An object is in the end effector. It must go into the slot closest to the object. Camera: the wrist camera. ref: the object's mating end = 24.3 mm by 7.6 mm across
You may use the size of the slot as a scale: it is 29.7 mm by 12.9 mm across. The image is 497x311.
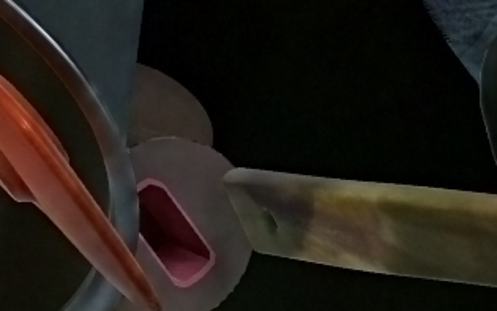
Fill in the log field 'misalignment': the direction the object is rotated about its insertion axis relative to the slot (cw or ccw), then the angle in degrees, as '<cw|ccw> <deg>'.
cw 11
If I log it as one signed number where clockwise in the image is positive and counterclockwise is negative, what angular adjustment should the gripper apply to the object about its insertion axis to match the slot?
-11°
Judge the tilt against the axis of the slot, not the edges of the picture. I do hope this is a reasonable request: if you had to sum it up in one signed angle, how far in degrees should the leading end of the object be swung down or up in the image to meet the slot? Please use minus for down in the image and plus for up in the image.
+5°
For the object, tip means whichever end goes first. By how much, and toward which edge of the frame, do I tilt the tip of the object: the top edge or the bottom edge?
5° toward the top edge
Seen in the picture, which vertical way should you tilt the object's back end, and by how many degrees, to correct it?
Down, 5°
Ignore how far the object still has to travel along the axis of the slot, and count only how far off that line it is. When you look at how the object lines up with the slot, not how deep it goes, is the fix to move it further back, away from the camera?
No
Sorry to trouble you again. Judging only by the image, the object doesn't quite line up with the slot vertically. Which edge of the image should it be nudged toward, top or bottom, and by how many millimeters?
Bottom, 13.0 mm
